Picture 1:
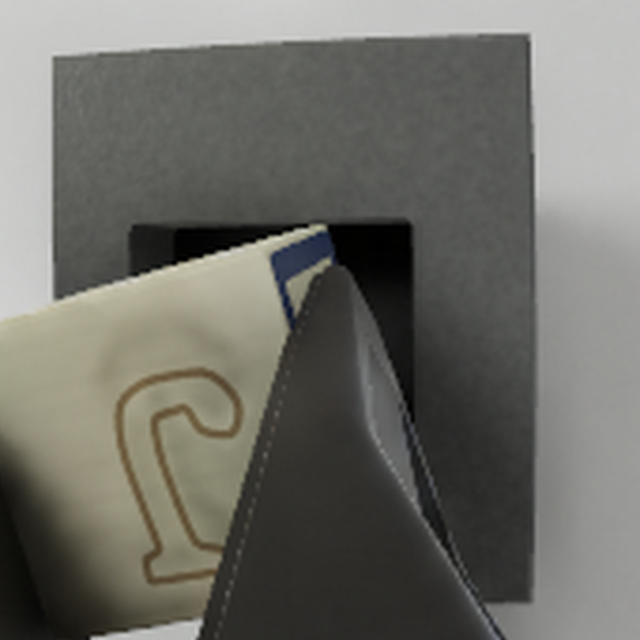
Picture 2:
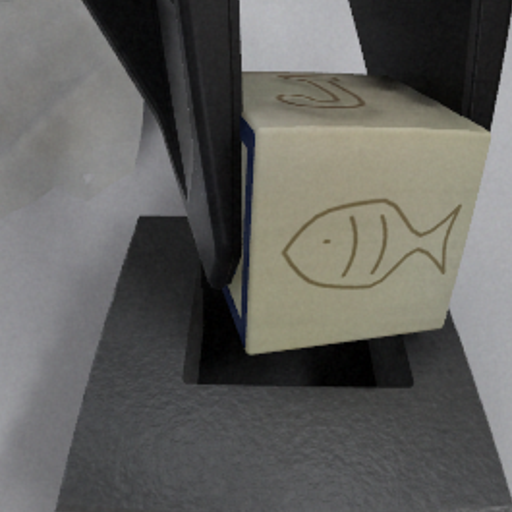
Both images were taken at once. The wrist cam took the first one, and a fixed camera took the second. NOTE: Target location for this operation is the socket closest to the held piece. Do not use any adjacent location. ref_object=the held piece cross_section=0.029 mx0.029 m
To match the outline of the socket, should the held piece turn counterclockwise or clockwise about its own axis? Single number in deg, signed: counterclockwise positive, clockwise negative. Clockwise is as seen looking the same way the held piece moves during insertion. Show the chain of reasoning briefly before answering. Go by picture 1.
Across its leading end, its midline runs from (196, 259) to (274, 515)
Matched to the socket, that would run from (230, 254) to (241, 518)
So it's rolled about 15° counterclockwise
Answer: -15
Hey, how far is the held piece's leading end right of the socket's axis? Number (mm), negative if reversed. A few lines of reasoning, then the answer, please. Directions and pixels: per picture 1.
Leading end at (235, 389), socket at (269, 364)
Gap along the axis ≈ 2.9 mm
Pushed straight in, it lands at (241, 386)
Its miss has a component of 27.3 px left
Scale that way ≈ 9.02 px/mm
Offset = 27.3 / 9.02 = 3.0 mm
Answer: -3.0
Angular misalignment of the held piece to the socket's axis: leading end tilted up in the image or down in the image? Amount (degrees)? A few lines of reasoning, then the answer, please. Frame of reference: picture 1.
Leading end at (235, 389)
20 mm back along its center line: (182, 435)
If it were straight, that would be at (184, 414)
The difference has a component of 20.8 px down in the image
At about 10.96 px/mm, that's 20.8 / 10.96 = 1.9 mm
Its rear end leans asin(1.9 / 20) = 5° that way, so its leading end points up in the image
Answer: 5 degrees up
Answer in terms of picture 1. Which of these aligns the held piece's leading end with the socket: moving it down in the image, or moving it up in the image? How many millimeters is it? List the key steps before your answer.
Leading end at (235, 389), socket at (269, 364)
Gap along the axis ≈ 2.9 mm
Pushed straight in, it lands at (241, 386)
Its miss has a component of 22.5 px down in the image
Scale that way ≈ 9.12 px/mm
Offset = 22.5 / 9.12 = 2.5 mm
Answer: 2.5 mm up
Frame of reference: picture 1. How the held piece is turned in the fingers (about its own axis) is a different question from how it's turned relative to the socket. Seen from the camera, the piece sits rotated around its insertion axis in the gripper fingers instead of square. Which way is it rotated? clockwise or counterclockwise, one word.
counterclockwise
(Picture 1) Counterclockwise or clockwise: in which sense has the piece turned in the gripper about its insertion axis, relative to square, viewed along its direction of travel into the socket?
Counterclockwise
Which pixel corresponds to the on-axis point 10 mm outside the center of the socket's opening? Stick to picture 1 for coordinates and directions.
(248, 373)
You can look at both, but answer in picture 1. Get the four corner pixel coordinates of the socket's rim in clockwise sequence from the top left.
(129, 223), (412, 217), (414, 508), (135, 500)
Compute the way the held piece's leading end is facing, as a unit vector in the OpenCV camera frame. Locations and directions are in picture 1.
[0.20, -0.11, 0.97]
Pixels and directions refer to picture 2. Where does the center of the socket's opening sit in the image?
(295, 308)
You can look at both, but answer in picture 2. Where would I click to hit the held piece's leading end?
(316, 284)
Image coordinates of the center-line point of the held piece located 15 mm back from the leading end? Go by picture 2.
(327, 193)
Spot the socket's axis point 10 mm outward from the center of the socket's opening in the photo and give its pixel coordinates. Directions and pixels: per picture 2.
(300, 254)
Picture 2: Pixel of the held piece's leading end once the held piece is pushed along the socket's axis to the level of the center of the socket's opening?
(314, 299)
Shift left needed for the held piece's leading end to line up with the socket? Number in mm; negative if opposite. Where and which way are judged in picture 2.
2.7
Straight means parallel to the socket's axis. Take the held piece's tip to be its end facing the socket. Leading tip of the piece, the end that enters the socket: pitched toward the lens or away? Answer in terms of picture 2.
Toward the lens
